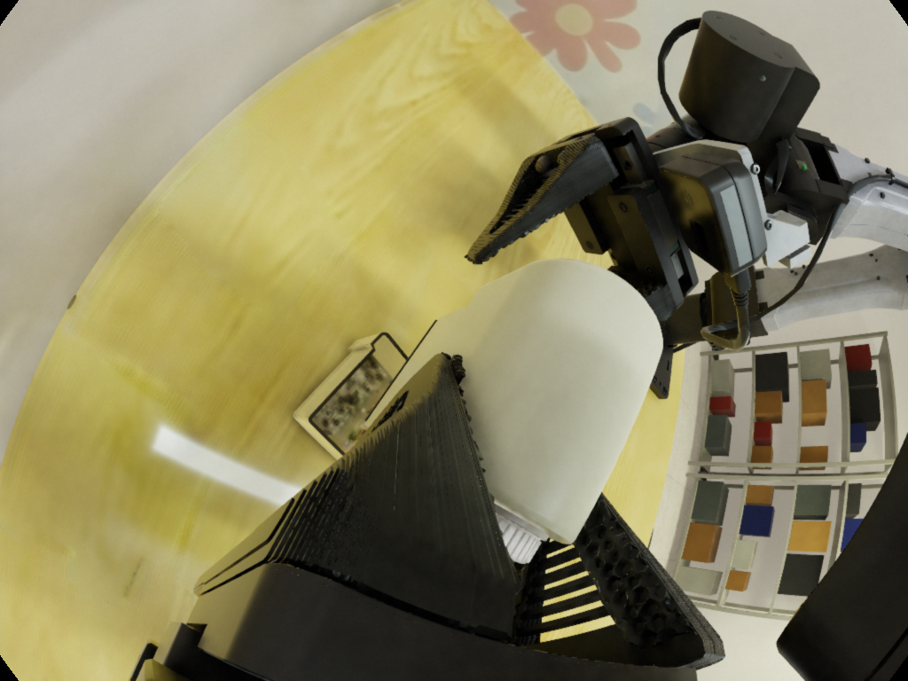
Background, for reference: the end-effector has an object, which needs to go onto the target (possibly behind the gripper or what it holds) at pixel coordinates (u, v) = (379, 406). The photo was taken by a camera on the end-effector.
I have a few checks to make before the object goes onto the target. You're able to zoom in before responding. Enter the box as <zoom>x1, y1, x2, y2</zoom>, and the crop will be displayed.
<zoom>300, 151, 830, 681</zoom>
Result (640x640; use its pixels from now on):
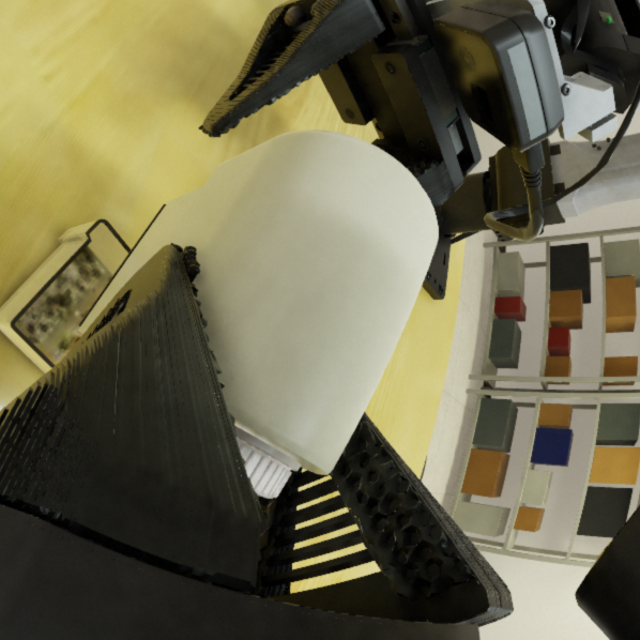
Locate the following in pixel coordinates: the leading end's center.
(181, 308)
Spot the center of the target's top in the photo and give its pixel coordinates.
(95, 309)
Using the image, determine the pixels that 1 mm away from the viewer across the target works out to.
2.3
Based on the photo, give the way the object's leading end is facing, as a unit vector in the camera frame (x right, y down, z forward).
[-0.42, 0.12, 0.90]
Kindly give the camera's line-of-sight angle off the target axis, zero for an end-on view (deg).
27
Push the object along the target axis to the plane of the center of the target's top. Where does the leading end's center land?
(116, 304)
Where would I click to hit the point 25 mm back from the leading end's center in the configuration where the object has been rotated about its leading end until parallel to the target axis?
(236, 311)
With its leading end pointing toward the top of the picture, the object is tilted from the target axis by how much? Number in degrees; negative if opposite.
1
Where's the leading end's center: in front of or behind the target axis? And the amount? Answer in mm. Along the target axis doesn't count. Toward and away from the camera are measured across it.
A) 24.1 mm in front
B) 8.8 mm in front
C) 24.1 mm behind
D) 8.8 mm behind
D
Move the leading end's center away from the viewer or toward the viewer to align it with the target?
toward
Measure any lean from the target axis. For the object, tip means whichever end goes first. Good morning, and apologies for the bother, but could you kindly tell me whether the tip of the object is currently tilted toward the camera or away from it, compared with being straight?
Away
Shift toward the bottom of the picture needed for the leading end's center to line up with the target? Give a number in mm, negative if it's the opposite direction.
2.7
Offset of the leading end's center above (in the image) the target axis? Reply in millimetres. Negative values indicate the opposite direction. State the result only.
2.7
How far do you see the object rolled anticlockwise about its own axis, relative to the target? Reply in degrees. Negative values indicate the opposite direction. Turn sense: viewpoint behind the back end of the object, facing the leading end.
9
